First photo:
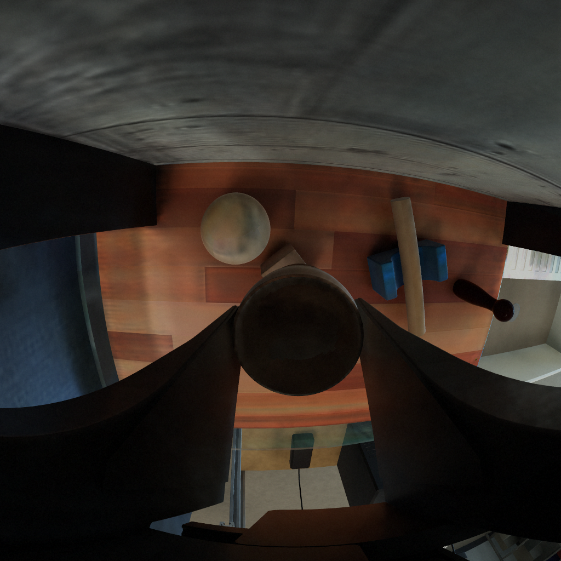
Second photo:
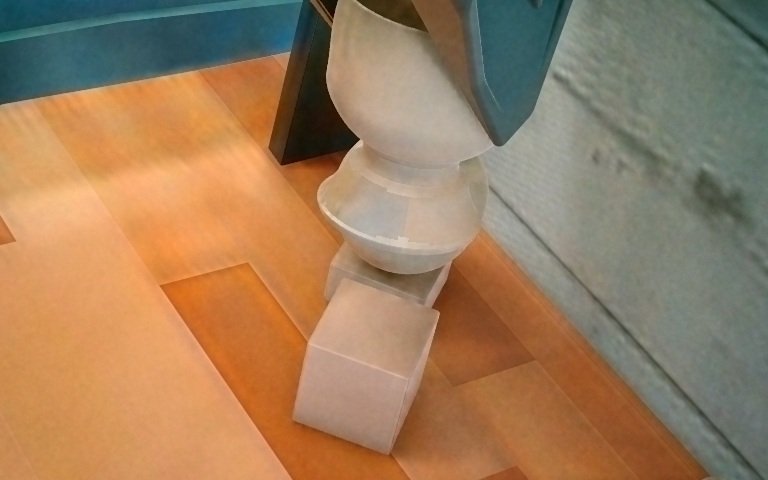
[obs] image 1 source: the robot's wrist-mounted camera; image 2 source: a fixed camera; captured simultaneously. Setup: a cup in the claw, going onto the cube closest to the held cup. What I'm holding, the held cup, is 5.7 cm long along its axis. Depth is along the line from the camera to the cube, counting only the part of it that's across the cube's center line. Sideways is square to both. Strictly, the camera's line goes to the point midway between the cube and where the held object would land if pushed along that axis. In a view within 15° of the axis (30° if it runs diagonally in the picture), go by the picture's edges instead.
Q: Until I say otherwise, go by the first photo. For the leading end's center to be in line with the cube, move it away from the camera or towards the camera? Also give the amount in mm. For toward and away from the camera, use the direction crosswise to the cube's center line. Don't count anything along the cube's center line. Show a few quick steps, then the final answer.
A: The first photo: leading end at (299, 301), cube at (290, 278)
The second photo: leading end at (398, 214), cube at (375, 326)
Let g be the gap along the axis, d the offset away from the first photo's camera, and s the offset to the right in the first photo
s ≈ -0.5 mm
In the first photo it looks 13.0 mm out along the axis: 0.3 g + 0.95 d = 13.0
In the second photo it looks 28.1 mm out along the axis: 0.74 g - 0.62 d - 0.27 s = 28.1
Solving: g = 39.0 mm, d = 1.4 mm
So: Towards, 1.4 mm

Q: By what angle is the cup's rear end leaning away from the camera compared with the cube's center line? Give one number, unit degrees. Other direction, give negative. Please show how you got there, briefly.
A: Leading end at (299, 301)
50 mm back along its center line: (297, 333)
If it were straight, that would be at (318, 346)
The difference has a component of 18.5 px towards the camera
At about 2.27 px/mm, that's 18.5 / 2.27 = 8.1 mm
Its rear end leans asin(8.1 / 50) = 9° that way, so its leading end points away from the camera
So: -9

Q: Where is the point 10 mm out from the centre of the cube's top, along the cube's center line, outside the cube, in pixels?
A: (292, 283)

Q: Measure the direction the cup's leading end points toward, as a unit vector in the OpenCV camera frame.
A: [0.07, -0.17, 0.98]

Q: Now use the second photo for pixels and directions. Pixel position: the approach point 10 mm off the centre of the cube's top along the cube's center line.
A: (381, 298)

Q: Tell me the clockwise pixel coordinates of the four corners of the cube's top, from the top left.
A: (344, 275), (441, 311), (408, 380), (305, 341)

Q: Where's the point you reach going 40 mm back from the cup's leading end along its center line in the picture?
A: (429, 67)

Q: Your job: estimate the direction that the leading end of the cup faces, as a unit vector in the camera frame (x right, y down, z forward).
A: [-0.18, 0.86, 0.47]

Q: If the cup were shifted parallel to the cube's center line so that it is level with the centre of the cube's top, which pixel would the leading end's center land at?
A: (370, 327)

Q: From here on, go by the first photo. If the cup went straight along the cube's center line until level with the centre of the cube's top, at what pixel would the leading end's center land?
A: (290, 280)

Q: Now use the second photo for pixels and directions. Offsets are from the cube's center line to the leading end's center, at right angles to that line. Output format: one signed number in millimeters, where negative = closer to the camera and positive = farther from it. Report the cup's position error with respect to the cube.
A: -1.1

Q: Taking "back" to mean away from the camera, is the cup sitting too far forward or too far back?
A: too far forward
